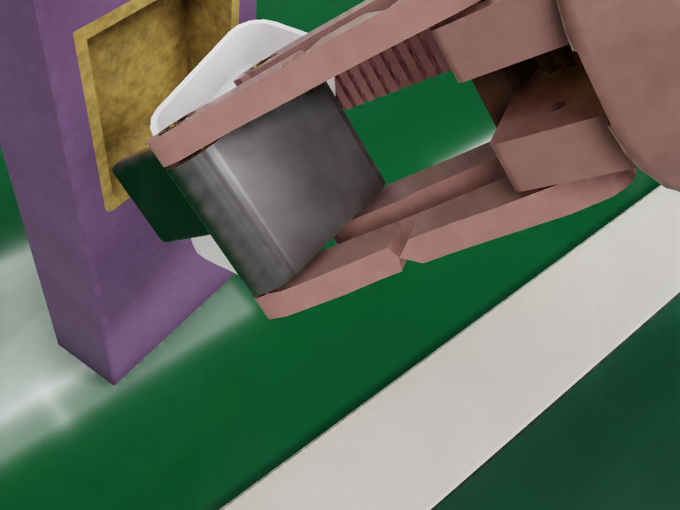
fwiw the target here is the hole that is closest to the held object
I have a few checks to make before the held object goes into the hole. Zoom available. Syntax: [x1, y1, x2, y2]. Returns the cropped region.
[0, 0, 390, 390]
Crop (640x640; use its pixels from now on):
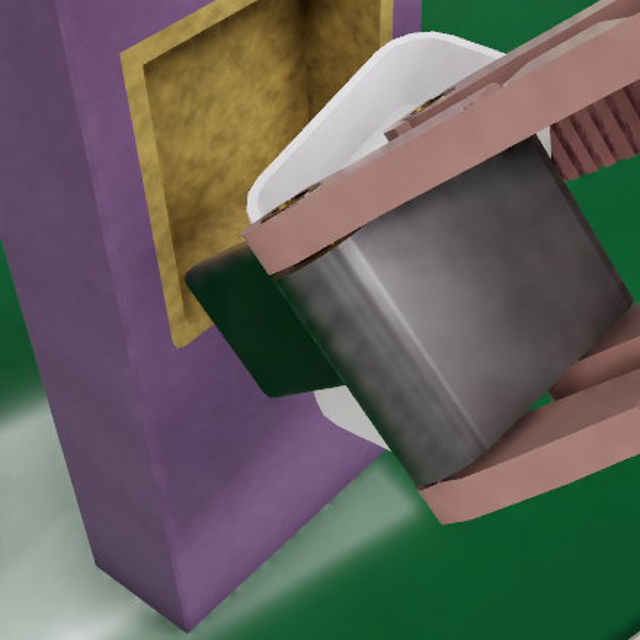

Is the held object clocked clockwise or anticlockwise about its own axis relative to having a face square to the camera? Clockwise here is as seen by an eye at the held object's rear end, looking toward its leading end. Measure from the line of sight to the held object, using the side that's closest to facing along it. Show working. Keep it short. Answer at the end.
Across its leading end, its midline runs from (277, 306) to (414, 148)
Square to the camera, that would run from (304, 335) to (393, 111)
So it's rolled about 34° clockwise
Answer: Clockwise

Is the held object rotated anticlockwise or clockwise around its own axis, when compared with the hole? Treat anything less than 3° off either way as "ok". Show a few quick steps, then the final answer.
Across its leading end, its midline runs from (277, 306) to (414, 148)
Matched to the hole, that would run from (273, 291) to (416, 163)
So it's rolled about 10° anticlockwise
Answer: Anticlockwise

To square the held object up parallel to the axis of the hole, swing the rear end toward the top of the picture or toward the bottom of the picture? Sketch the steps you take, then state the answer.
Leading end at (348, 224)
10 mm back along its center line: (403, 246)
If it were straight, that would be at (399, 254)
The difference has a component of 8.0 px toward the top of the picture
At about 6.66 px/mm, that's 8.0 / 6.66 = 1.2 mm
Its rear end leans asin(1.2 / 10) = 7° that way, so its leading end points toward the bottom of the picture
Answer: Down

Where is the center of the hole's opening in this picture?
(280, 134)

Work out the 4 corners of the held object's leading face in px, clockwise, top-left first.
(392, 33), (432, 244), (309, 396), (237, 197)

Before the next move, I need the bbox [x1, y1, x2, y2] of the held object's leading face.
[237, 33, 432, 396]

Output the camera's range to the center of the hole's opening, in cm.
21.0 cm

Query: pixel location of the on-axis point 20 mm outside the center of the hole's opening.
(379, 191)

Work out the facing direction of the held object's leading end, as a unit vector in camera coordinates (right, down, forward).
[-0.87, -0.39, 0.31]

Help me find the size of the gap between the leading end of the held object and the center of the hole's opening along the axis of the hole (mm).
17.7 mm

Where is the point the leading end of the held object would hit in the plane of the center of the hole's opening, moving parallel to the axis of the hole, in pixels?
(262, 173)
